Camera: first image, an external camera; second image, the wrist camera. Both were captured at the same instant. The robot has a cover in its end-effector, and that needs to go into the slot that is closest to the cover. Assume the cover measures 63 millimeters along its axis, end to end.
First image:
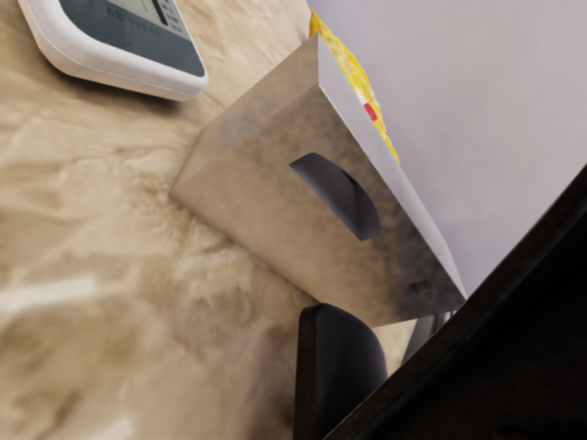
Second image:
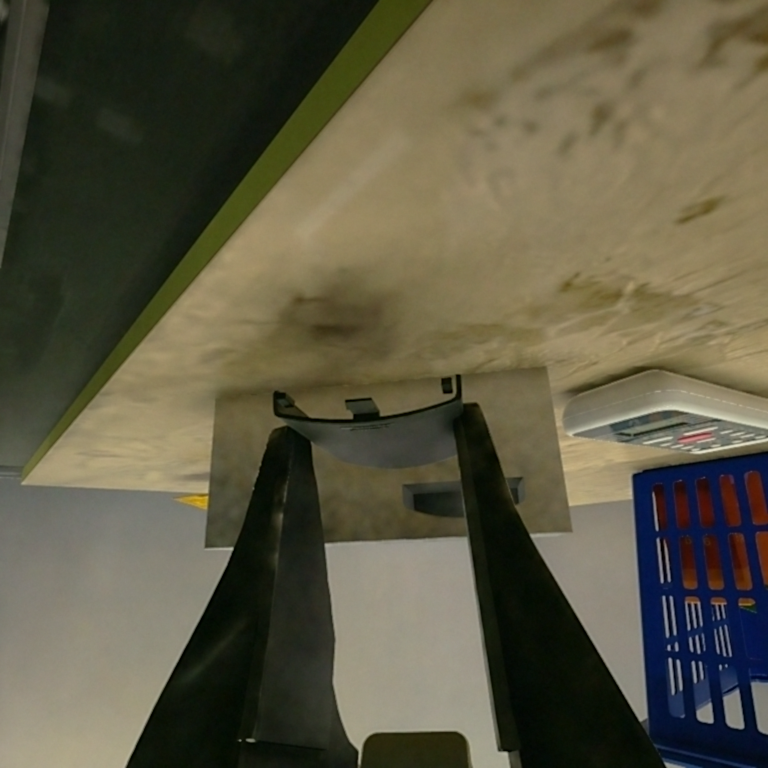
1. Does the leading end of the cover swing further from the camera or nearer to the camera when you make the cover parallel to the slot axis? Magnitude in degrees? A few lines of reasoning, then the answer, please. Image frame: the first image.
If it were straight, the cover would be seen about 68° from end-on
It's seen about 67° from end-on
Its back end leans 68 - 67 = 1° nearer to the camera, so its leading end points further from the camera
Answer: nearer, 1°
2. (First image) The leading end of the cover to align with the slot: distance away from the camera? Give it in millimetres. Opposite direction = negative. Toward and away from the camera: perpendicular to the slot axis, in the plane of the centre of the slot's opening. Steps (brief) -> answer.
Leading end at [350, 321], slot at [346, 200]
Gap along the axis ≈ 30.7 mm
Pushed straight in, it lands at [343, 238]
Its miss has a component of 38.1 px further from the camera
Scale that way ≈ 1.97 px/mm
Offset = 38.1 / 1.97 = 19.3 mm
Answer: -19.3
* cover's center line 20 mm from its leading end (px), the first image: [356, 402]
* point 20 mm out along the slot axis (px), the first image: [352, 252]
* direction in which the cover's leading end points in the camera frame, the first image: [0.07, -0.73, 0.68]
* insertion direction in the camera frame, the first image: [0.05, -0.74, 0.67]
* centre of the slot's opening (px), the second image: [463, 498]
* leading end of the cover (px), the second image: [402, 455]
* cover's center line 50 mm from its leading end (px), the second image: [370, 411]
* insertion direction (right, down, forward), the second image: [0.18, 0.32, 0.93]
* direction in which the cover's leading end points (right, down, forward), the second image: [0.16, 0.32, 0.93]
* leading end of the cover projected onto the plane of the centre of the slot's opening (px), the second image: [414, 471]
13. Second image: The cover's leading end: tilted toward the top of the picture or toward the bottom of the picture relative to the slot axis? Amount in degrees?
0°
